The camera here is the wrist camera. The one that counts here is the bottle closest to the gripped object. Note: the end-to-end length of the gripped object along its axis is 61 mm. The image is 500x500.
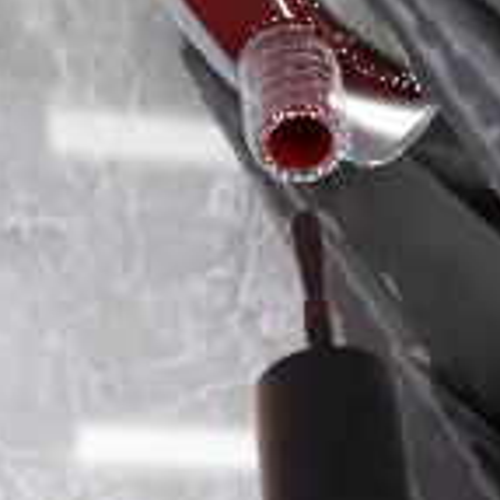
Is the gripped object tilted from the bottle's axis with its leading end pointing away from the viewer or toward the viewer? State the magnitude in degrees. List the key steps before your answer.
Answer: If it were straight, the gripped object would be seen about 42° from end-on
It's seen about 45° from end-on
Its rear end leans 45 - 42 = 3° away from the viewer, so its leading end points toward the viewer
=> Toward, 3 degrees
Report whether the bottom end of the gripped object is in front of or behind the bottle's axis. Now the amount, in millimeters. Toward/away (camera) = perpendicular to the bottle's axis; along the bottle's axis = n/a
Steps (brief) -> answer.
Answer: Leading end at [304, 217], bottle at [300, 144]
Gap along the axis ≈ 6.7 mm
Pushed straight in, it lands at [300, 177]
Its miss has a component of 33.4 px away from the viewer
Scale that way ≈ 6.98 px/mm
Offset = 33.4 / 6.98 = 4.8 mm
=> Behind, 4.8 mm
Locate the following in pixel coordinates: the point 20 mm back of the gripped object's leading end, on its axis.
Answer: [320, 355]
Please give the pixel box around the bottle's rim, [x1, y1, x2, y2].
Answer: [267, 117, 332, 170]
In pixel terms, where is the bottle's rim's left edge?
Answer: [267, 147]
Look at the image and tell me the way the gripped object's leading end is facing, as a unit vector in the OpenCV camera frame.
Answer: [-0.11, -0.81, 0.57]
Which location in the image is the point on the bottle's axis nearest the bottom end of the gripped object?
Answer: [304, 183]
